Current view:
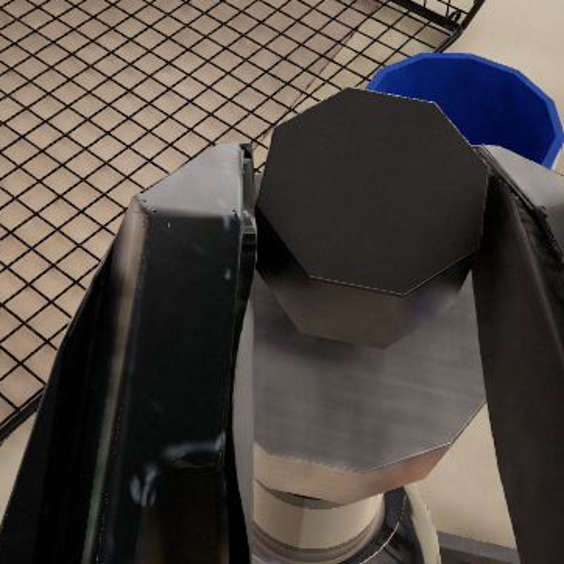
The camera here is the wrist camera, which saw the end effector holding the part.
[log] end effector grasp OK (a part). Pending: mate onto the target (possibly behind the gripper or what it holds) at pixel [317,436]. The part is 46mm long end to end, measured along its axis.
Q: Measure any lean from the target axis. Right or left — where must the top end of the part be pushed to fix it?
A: It must be pushed to the left.
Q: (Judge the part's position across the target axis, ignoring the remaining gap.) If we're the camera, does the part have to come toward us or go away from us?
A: away from us
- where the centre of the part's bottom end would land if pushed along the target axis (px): [318, 467]
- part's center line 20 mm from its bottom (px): [348, 294]
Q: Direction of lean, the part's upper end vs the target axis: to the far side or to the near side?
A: near side
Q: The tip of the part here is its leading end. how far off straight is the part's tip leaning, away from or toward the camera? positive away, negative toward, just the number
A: +15°
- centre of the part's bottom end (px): [334, 351]
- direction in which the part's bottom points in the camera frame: [-0.04, 0.43, 0.90]
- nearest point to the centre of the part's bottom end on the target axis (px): [332, 317]
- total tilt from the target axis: 15°
